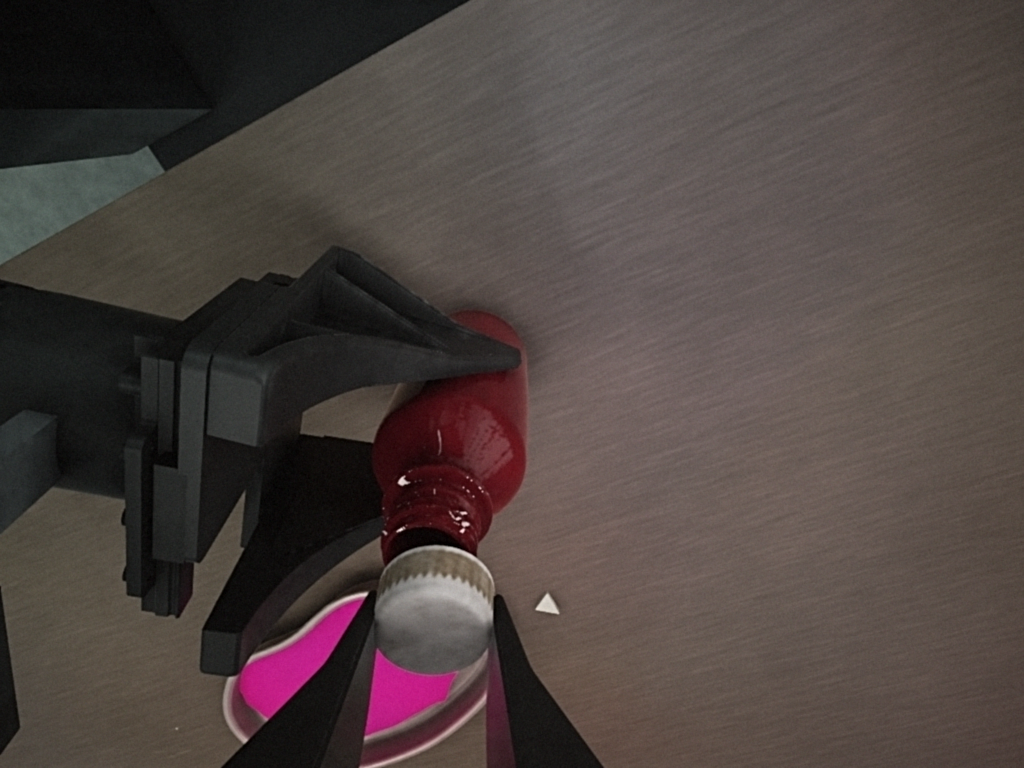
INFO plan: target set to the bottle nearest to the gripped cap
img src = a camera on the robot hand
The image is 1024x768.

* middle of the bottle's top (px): (426, 558)
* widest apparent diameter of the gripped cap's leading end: 115 px
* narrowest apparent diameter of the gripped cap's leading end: 86 px
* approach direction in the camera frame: [0.03, -0.43, 0.90]
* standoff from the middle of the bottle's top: 6.4 mm
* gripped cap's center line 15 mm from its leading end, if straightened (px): (428, 636)
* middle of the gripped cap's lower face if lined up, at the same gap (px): (422, 575)
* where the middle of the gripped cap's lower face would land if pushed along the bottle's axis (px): (440, 572)
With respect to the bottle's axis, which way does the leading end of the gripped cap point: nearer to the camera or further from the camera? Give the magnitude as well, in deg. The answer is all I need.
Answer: further, 1 deg
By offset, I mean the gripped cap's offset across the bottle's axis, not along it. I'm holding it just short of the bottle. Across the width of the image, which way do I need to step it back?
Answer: To the left.
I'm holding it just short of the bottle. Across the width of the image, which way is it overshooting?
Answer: To the right.
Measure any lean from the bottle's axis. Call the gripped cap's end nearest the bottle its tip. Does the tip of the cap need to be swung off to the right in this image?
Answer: Yes.
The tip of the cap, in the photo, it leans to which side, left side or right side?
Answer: left
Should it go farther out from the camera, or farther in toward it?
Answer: Farther in toward the camera, 3.8 mm.
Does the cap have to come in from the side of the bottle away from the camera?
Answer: Yes
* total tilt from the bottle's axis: 4 deg
